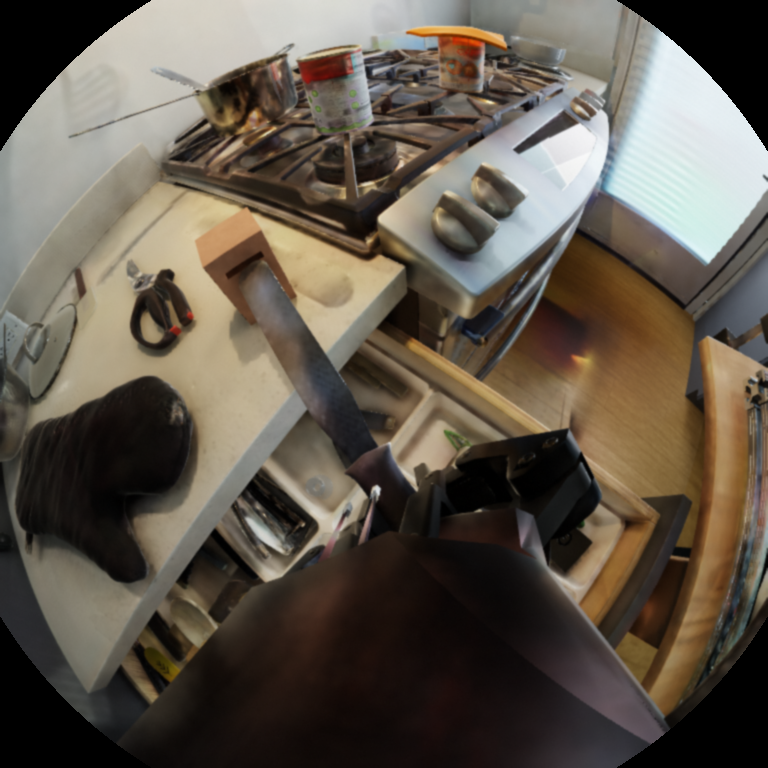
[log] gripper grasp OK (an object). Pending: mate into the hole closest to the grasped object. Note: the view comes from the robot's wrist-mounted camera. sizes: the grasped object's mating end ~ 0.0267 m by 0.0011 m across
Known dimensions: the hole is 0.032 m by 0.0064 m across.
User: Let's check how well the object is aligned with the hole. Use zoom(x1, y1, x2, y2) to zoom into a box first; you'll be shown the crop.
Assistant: zoom(190, 230, 320, 360)
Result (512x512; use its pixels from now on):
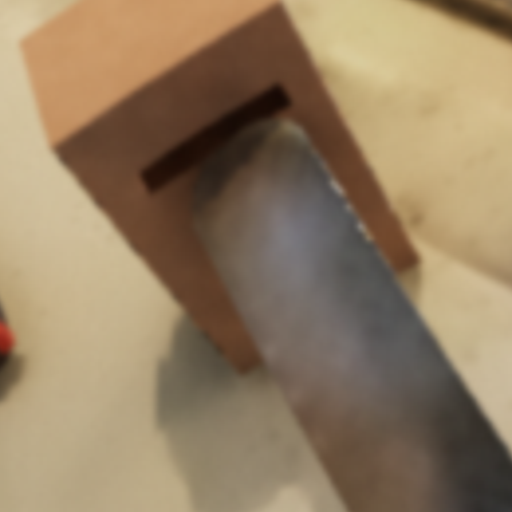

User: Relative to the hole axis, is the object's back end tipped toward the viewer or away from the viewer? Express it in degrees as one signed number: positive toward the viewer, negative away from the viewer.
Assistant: -11

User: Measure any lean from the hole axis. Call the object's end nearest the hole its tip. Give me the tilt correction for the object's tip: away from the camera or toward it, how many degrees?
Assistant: Away from the camera, 11°

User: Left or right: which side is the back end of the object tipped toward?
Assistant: Right

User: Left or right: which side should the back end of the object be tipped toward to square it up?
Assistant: Left

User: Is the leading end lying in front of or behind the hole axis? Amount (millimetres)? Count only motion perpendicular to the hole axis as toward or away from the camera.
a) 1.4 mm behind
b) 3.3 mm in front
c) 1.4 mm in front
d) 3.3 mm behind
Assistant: a

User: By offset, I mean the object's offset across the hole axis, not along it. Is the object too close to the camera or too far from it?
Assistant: Too far

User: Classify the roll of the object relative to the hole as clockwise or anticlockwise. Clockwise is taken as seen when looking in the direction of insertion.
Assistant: anticlockwise

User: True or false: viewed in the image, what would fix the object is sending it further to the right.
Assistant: False

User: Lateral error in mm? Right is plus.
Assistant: 1.9 mm
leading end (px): (226, 143)
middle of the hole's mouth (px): (212, 138)
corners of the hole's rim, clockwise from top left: (131, 176), (280, 80), (293, 103), (147, 197)
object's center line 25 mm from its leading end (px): (280, 235)
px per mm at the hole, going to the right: 5.5
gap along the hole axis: 1.7 mm
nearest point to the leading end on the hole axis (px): (214, 143)
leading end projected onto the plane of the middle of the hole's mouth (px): (224, 139)
